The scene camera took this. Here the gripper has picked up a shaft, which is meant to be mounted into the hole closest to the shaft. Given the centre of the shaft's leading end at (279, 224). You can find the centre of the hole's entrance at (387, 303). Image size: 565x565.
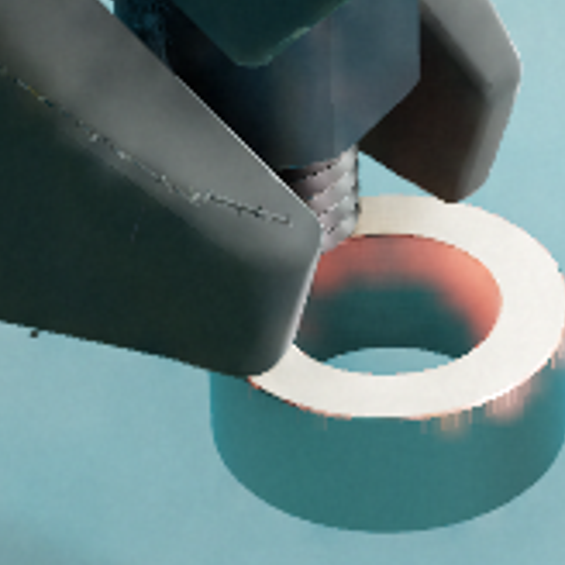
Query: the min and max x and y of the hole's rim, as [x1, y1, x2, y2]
[275, 235, 499, 373]
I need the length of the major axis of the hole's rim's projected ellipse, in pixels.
224 px
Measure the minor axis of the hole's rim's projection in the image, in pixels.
137 px
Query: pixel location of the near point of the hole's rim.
(390, 374)
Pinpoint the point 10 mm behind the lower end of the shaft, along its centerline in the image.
(274, 104)
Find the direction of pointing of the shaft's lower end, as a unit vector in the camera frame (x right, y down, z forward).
[0.00, 0.74, 0.67]
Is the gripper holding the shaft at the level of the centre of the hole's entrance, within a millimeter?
No
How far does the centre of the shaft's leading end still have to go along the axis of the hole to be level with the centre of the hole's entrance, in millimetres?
5 mm
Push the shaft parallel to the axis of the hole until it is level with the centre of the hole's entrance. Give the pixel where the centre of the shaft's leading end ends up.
(281, 285)
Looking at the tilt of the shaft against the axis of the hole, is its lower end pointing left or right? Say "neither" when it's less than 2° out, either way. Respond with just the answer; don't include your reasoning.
neither
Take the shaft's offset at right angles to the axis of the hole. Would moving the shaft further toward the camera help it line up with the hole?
Yes
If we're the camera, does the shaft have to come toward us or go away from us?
toward us
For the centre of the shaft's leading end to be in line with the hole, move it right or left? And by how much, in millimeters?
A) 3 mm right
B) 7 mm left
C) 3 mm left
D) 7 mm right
D
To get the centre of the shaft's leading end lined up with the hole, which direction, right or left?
Right
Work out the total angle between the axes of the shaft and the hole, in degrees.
0°
